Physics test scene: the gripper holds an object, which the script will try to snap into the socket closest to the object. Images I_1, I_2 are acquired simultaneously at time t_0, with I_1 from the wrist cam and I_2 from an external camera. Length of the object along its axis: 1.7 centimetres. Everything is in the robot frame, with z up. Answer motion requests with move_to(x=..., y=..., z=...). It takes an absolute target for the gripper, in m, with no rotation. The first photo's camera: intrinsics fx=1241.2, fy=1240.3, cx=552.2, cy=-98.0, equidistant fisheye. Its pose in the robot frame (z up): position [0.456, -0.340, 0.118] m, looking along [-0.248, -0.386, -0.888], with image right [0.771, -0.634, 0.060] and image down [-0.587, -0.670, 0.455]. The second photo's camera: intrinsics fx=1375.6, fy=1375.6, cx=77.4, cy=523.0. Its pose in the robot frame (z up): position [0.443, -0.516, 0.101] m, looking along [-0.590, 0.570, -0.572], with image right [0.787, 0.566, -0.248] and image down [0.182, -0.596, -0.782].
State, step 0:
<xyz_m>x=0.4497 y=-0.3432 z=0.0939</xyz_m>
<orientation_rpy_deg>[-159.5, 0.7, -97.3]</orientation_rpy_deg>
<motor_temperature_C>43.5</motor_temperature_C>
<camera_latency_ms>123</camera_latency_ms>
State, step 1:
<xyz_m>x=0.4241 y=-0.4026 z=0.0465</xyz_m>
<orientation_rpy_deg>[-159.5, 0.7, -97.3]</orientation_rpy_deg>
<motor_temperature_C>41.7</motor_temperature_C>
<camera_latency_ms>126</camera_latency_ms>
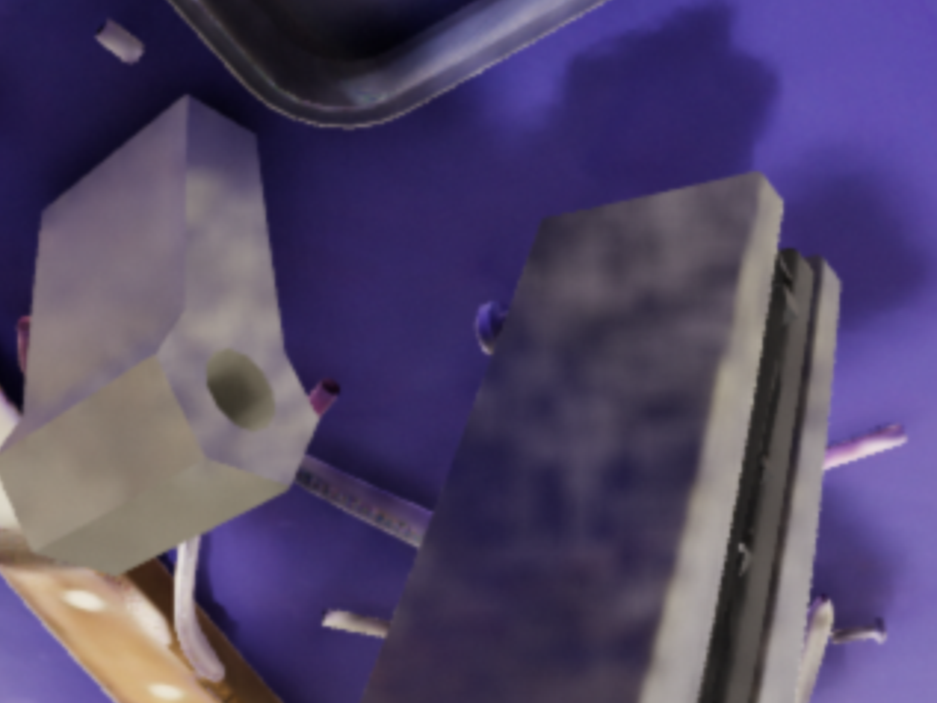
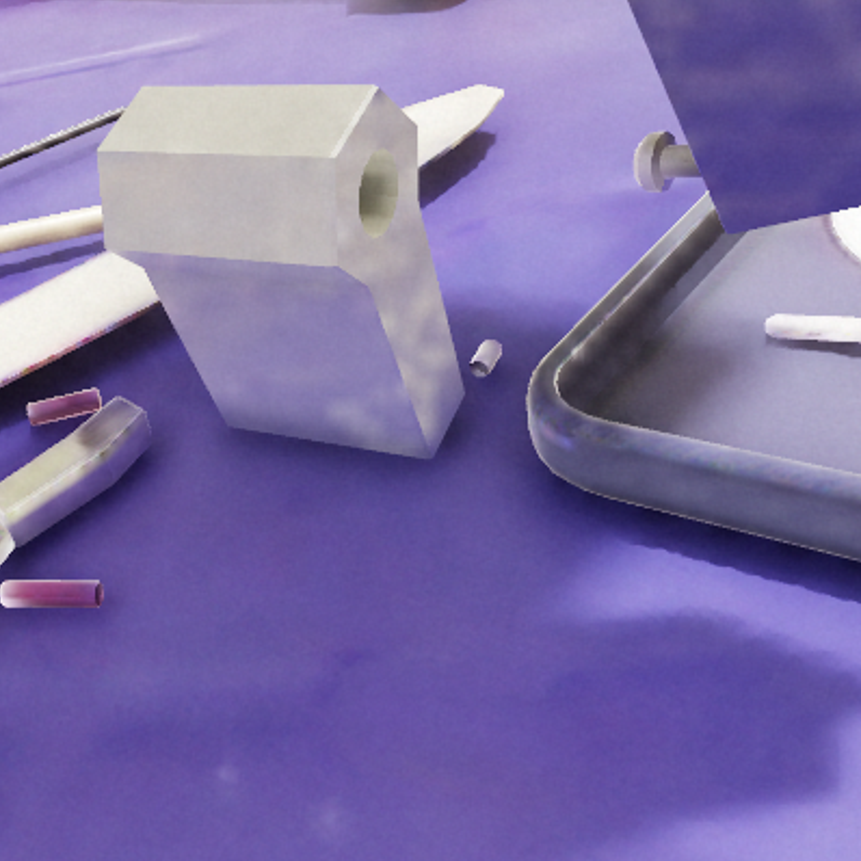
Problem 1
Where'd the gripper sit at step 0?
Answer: x=0.4497 y=-0.3432 z=0.0939
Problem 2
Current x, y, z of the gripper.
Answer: x=0.4241 y=-0.4026 z=0.0465
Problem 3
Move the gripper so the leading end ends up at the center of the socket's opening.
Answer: move_to(x=0.3958, y=-0.3983, z=0.0401)
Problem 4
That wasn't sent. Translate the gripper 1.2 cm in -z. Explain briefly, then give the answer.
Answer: Now at x=0.4241 y=-0.4026 z=0.0465
Move by x=0.0000 y=0.0000 z=-0.0120
x: 0.4241 + 0.0000 = 0.4241
y: -0.4026 + 0.0000 = -0.4026
z: 0.0465 - 0.0120 = 0.0345
=> move_to(x=0.4241, y=-0.4026, z=0.0345)
